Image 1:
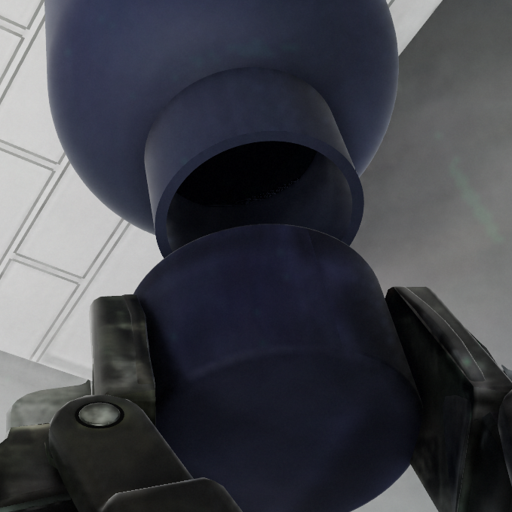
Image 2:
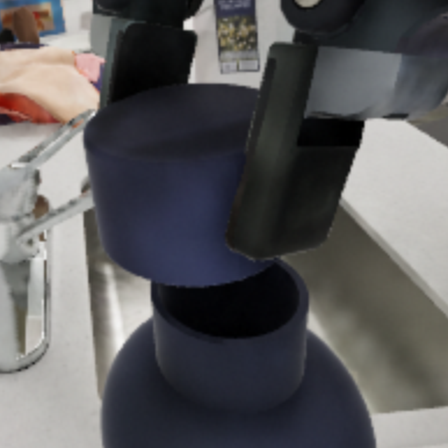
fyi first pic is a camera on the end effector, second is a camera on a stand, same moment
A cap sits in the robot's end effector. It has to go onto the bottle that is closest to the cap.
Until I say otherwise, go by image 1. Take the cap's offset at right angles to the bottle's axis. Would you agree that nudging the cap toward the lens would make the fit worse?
No

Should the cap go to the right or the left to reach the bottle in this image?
The right

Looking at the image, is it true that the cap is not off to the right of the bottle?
Yes

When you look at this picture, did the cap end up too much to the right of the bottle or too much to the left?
left
